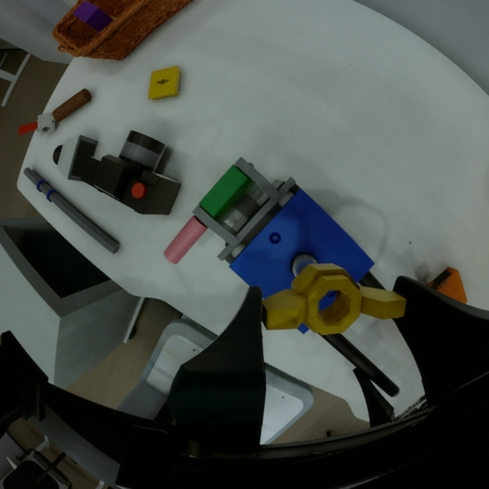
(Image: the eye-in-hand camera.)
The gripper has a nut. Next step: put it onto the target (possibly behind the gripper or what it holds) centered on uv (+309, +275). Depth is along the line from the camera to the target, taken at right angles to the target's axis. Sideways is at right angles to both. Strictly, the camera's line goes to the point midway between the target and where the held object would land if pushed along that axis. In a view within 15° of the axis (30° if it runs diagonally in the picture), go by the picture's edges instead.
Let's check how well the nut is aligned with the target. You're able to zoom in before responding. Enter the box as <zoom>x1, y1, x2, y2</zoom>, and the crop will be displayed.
<zoom>280, 240, 380, 340</zoom>
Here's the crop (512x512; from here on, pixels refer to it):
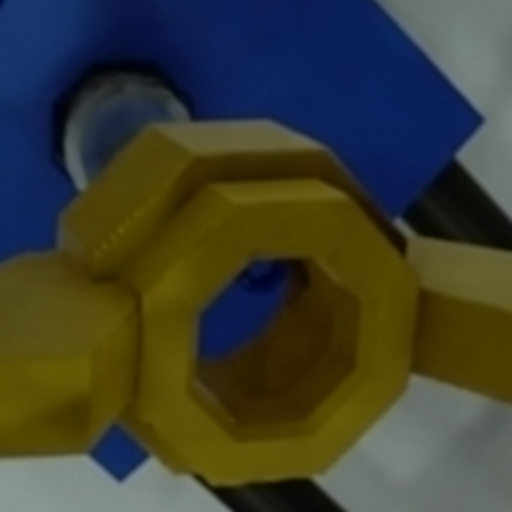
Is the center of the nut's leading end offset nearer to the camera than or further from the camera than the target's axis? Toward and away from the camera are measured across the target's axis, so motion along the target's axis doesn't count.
Further
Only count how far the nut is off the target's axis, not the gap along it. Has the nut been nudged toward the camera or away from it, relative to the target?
Away from it
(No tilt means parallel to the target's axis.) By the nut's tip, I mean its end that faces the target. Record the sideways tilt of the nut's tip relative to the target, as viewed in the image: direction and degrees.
Left, 7.6°
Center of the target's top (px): (149, 183)
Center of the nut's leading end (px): (201, 269)
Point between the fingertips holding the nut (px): (251, 287)
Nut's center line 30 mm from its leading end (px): (295, 357)
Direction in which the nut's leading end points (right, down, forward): [0.00, -0.08, 1.00]
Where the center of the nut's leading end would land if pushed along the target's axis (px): (171, 212)
